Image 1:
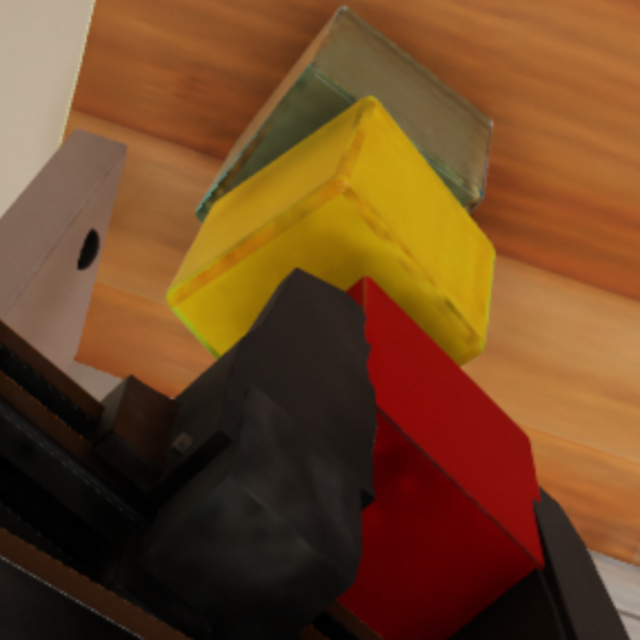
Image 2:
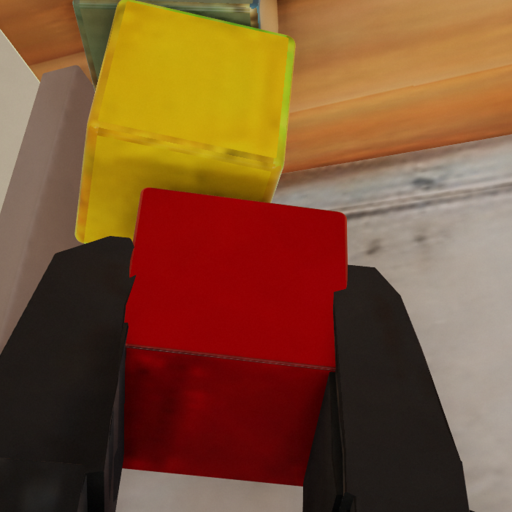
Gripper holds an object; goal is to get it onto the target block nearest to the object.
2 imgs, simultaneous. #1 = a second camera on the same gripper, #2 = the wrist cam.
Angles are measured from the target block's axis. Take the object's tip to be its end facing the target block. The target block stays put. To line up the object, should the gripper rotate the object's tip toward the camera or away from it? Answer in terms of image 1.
Rotate the tip 5° toward the camera.

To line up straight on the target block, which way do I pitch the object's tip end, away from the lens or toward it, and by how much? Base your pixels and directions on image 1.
Toward the lens, 5°

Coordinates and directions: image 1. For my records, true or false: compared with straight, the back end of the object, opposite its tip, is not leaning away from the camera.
True

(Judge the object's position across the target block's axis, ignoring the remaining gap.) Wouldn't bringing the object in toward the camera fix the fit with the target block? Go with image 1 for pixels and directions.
Yes

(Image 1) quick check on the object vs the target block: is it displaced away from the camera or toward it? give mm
away from the camera, 7.2 mm

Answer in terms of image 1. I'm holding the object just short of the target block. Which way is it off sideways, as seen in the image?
Right.

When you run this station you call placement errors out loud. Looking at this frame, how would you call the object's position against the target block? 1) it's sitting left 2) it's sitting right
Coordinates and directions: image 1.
2

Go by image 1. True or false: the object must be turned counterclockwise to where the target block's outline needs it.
False

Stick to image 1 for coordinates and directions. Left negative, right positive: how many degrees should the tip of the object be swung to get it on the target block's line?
5°

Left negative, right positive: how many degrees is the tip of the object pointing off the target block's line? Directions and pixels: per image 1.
-5°
